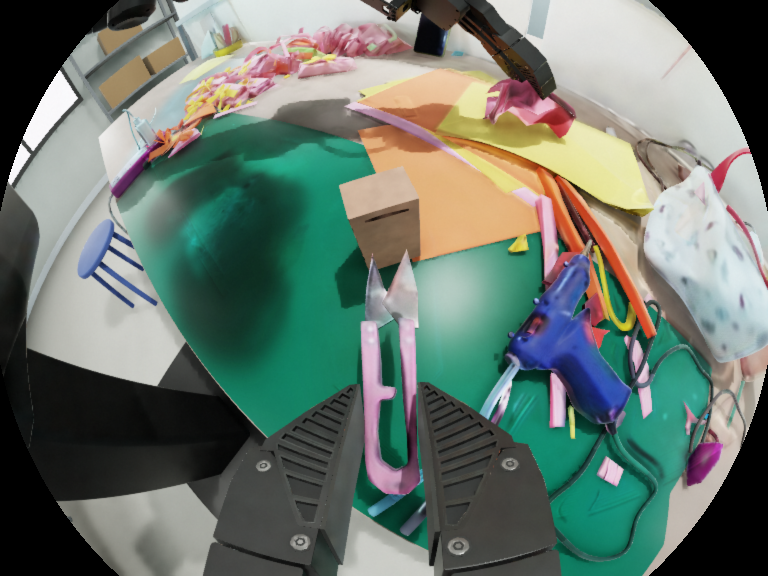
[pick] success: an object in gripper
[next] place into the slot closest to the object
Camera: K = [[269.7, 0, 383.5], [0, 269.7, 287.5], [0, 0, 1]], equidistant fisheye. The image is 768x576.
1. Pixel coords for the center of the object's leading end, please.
[389, 251]
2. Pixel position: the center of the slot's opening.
[387, 215]
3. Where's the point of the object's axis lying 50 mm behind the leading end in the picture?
[393, 336]
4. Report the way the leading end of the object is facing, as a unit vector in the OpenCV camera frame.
[-0.02, -0.87, 0.50]
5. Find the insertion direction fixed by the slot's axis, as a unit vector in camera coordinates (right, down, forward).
[-0.28, -0.87, 0.41]
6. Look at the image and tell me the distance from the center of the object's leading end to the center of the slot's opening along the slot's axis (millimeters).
24.4 mm
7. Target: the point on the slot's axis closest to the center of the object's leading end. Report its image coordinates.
[399, 247]
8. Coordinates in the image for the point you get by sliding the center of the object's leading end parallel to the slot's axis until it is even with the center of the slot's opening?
[378, 219]
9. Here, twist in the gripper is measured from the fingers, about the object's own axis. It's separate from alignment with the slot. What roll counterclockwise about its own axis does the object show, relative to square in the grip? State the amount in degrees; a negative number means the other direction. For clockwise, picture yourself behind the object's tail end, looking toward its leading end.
6
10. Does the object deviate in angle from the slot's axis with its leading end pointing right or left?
right
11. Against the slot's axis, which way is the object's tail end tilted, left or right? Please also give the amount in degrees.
left, 13°
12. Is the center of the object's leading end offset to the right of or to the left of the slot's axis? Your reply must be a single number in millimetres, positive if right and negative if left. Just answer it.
-6.1
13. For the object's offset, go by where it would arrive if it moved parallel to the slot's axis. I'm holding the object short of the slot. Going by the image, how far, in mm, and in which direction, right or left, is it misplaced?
6.1 mm, left
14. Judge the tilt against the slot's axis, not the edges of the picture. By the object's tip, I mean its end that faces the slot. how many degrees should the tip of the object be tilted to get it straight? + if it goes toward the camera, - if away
+8°
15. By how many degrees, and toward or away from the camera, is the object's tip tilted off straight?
8 degrees, away from the camera.
